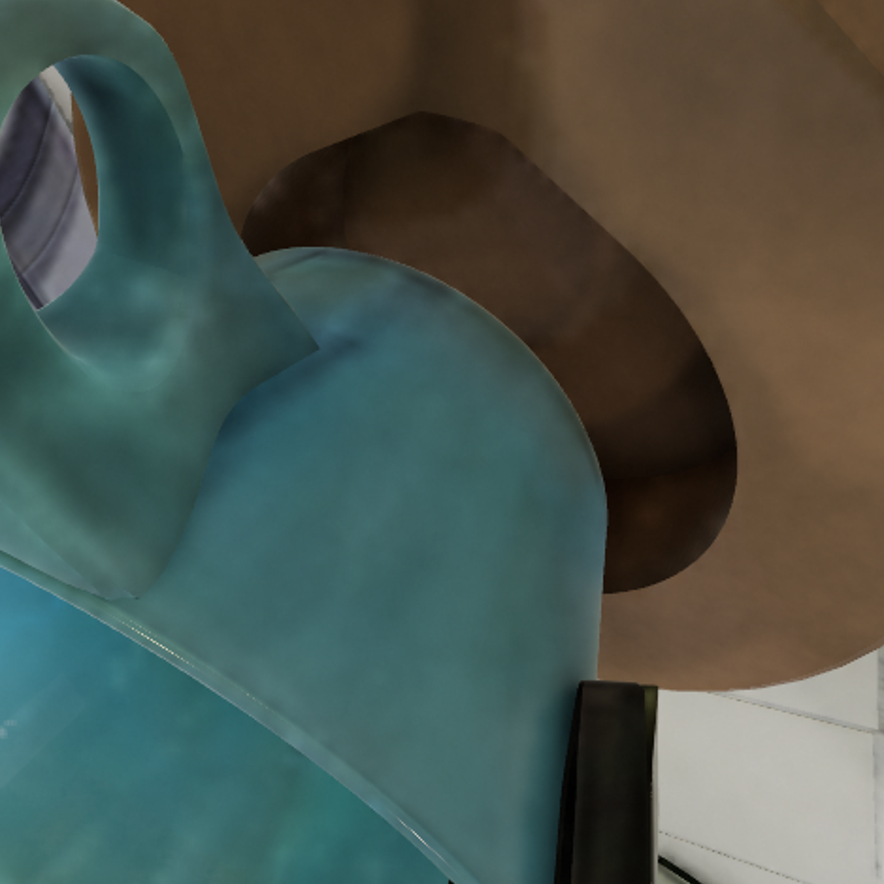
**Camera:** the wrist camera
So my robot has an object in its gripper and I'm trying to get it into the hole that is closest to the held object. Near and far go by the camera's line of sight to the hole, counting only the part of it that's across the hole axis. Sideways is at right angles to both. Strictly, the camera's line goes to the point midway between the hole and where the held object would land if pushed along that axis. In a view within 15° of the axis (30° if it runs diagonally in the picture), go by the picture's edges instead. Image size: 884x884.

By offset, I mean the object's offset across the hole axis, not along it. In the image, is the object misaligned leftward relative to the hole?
Yes

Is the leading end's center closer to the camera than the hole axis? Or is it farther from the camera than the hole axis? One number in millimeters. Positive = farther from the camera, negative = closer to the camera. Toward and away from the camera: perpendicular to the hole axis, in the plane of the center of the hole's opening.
+5.0

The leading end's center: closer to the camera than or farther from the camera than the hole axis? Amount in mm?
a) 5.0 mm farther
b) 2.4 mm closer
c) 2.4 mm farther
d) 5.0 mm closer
a

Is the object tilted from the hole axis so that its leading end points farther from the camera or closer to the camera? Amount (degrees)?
farther, 11.0°

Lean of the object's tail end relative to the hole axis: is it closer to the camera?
yes

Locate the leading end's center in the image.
(389, 465)

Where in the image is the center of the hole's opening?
(464, 414)

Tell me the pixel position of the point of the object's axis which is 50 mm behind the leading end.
(188, 729)

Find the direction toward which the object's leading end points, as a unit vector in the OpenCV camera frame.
[0.39, -0.67, 0.63]

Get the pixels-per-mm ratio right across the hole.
6.7

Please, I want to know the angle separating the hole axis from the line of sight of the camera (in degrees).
52.8°

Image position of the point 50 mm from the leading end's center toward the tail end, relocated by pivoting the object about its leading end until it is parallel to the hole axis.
(175, 747)

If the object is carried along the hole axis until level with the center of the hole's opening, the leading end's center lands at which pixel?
(429, 412)
